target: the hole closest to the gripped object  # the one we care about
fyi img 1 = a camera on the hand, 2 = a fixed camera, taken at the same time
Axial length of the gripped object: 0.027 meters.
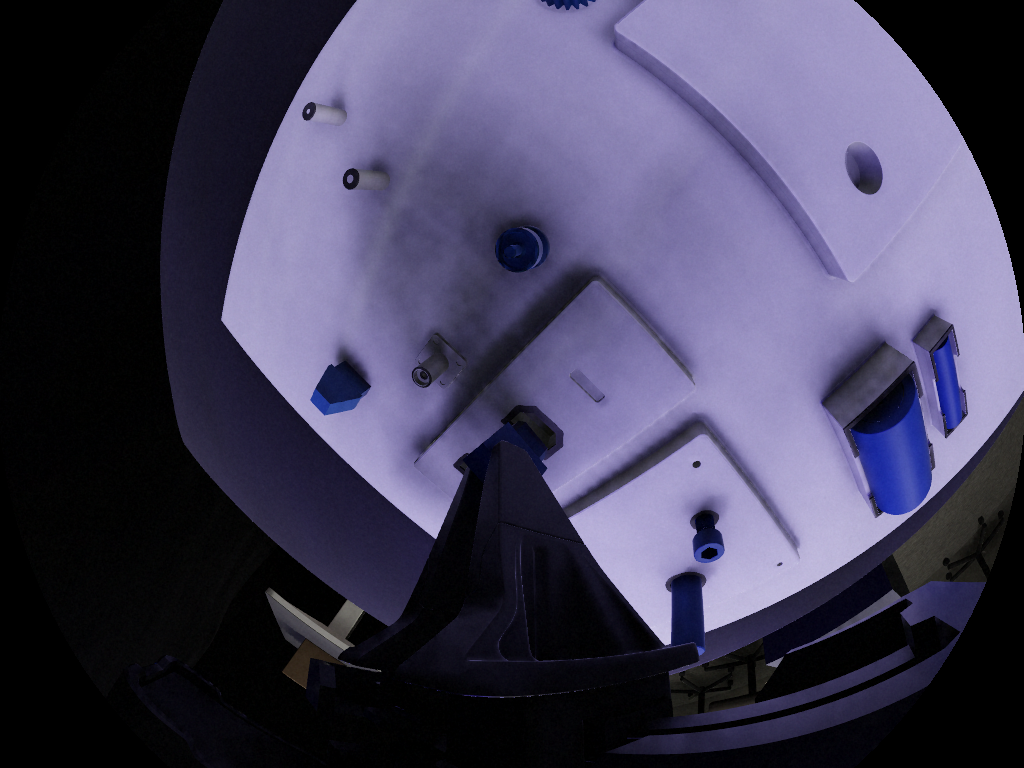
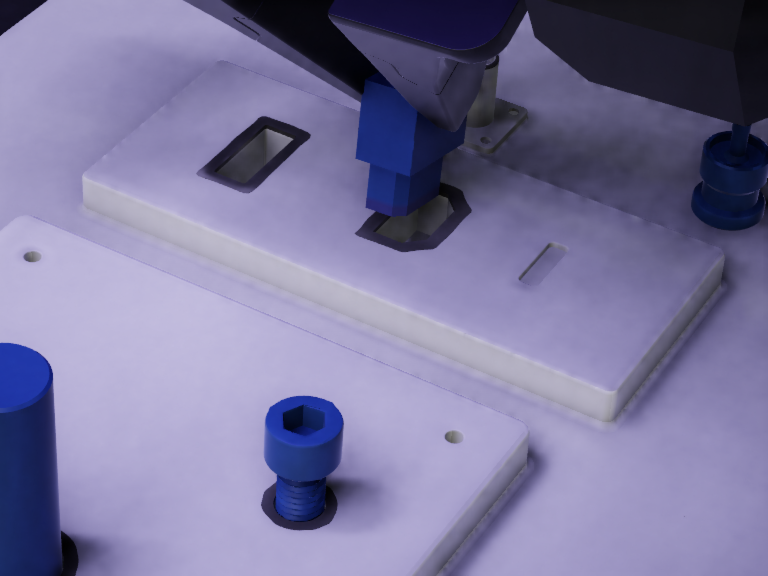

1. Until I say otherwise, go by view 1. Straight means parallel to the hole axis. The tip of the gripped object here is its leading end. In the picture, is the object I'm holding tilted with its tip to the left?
No
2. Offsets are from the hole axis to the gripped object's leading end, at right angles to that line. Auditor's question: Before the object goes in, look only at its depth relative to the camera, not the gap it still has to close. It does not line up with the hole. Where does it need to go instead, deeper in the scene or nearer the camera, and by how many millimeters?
Nearer the camera, 3.0 mm
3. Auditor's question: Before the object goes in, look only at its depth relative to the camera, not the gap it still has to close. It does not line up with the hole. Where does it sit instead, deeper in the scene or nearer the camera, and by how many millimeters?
Deeper in the scene, 3.0 mm
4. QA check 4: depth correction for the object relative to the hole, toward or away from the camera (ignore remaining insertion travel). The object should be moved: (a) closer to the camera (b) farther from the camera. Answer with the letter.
a
